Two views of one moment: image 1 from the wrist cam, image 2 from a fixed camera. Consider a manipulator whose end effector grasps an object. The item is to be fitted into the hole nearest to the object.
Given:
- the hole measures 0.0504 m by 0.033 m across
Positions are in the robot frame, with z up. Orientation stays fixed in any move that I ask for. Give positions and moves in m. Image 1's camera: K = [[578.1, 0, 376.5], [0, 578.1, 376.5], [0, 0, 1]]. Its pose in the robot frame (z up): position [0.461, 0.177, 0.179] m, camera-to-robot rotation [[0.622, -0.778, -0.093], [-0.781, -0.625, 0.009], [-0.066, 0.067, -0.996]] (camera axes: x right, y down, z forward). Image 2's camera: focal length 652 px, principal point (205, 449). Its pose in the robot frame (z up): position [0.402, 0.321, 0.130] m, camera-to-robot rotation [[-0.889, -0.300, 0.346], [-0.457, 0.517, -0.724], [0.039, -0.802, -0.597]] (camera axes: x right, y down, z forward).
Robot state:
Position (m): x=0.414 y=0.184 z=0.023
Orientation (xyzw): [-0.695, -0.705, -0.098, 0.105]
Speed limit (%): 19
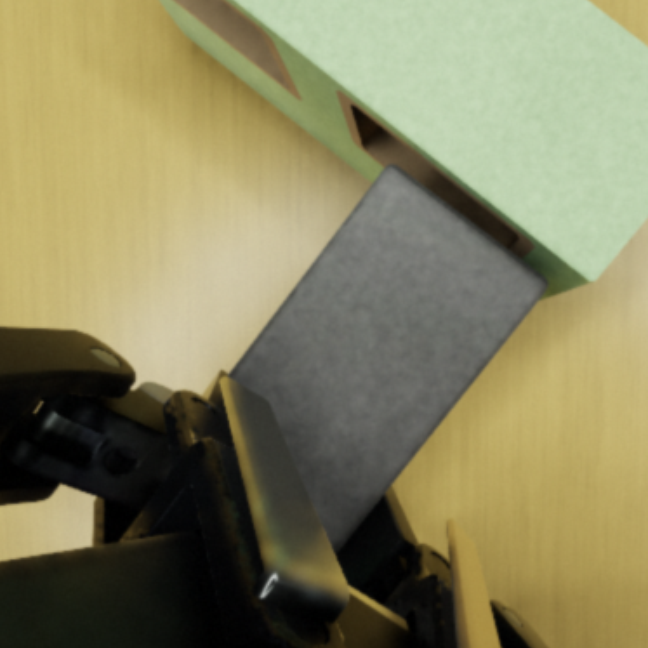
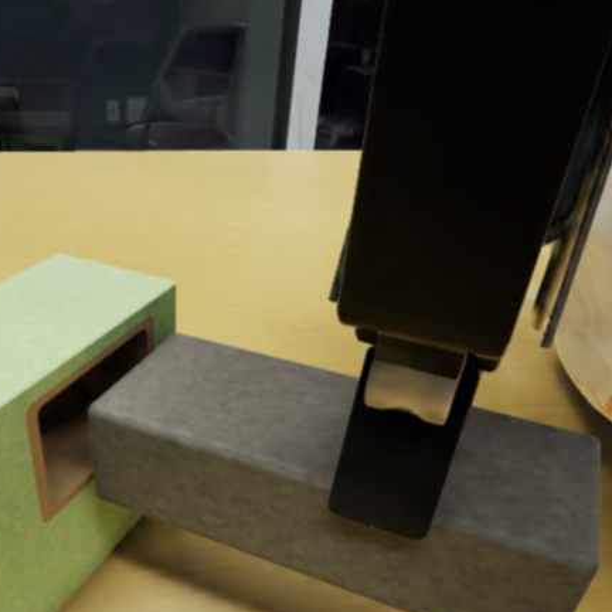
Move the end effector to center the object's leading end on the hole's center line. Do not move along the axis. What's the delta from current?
x=0.000 y=0.014 z=0.005
